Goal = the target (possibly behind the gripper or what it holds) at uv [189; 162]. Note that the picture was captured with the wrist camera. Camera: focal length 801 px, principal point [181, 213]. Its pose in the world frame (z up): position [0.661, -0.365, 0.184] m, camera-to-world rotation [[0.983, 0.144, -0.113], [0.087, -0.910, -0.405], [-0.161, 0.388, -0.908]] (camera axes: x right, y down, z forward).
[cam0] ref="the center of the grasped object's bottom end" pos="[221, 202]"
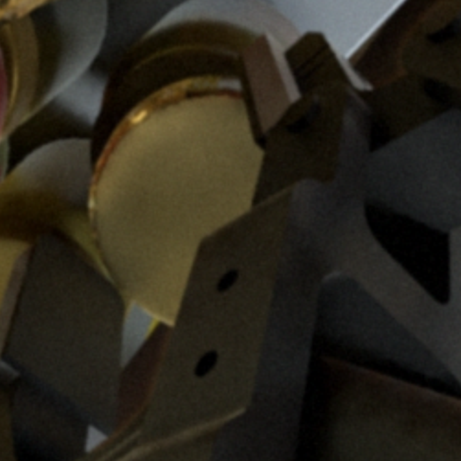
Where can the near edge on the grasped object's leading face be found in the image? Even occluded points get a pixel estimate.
[269, 83]

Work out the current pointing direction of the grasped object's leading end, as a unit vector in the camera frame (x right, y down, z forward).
[0.15, -0.34, 0.93]

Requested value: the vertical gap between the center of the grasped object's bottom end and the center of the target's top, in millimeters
9.7 mm

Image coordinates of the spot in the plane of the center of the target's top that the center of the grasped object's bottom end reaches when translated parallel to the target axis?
[227, 185]

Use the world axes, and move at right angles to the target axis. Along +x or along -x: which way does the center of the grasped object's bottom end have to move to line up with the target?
-x

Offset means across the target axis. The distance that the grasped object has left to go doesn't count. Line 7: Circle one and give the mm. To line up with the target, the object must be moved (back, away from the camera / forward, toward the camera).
Forward, toward the camera, 1.8 mm

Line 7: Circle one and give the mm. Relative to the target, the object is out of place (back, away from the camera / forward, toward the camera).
Back, away from the camera, 1.8 mm

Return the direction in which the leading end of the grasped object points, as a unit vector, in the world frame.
[-0.01, -0.06, -1.00]

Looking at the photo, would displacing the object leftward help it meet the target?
Yes

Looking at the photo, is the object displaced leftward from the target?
No

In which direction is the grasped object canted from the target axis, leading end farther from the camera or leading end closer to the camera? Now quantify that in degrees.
Farther, 3 degrees

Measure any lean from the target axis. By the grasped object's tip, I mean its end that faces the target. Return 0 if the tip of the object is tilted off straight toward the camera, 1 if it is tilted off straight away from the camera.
1

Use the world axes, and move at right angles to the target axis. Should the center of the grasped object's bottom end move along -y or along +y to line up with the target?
+y

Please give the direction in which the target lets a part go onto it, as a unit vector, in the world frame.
[0.00, 0.00, -1.00]

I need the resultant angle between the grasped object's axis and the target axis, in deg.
3 degrees
